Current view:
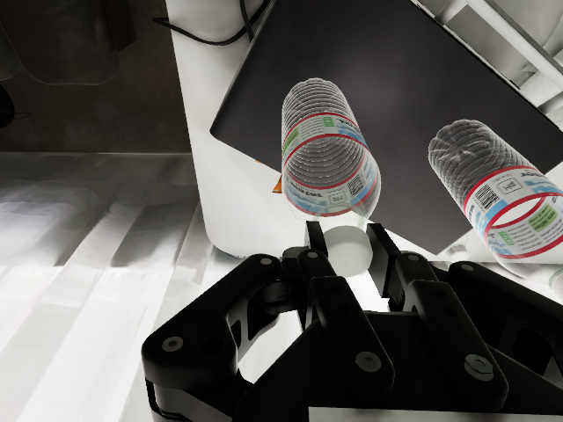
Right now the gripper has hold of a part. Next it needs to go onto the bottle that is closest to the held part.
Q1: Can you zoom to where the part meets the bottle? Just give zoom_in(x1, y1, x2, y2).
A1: zoom_in(290, 170, 390, 270)
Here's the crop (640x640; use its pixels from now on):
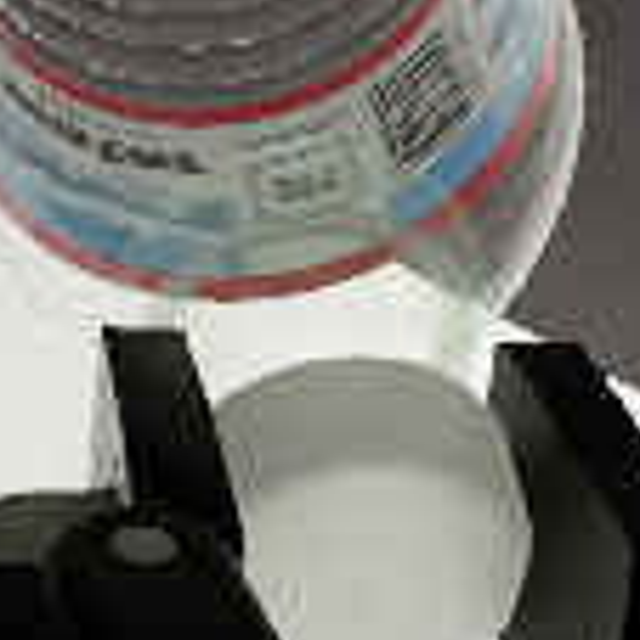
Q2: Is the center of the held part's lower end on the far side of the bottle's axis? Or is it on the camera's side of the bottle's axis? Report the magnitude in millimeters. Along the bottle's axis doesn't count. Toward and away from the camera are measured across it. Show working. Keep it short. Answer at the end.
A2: Leading end at (338, 484), bottle at (309, 347)
Gap along the axis ≈ 13.3 mm
Pushed straight on, it lands at (316, 376)
Its miss has a component of 30.0 px away from the camera
Scale that way ≈ 8.64 px/mm
Offset = 30.0 / 8.64 = 3.5 mm
Answer: 3.5 mm to the far side
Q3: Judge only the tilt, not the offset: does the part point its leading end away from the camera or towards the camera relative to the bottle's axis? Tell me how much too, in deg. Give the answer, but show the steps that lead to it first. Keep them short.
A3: If it were straight, the part would be seen about 45° from end-on
It's seen about 45° from end-on
Its tail end leans 45 - 45 = 0°
Answer: 0°
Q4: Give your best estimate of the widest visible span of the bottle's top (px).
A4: 338
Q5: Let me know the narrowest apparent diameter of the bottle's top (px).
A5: 247
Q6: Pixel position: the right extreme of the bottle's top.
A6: (478, 315)
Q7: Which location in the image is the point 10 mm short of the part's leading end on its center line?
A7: (357, 573)
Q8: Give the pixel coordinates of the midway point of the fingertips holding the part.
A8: (324, 435)
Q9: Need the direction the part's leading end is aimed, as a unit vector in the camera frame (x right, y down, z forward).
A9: [0.01, -0.61, 0.79]
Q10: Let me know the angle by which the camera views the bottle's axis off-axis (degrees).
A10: 41
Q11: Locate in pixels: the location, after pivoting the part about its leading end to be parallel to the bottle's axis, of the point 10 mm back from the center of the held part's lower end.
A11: (356, 574)
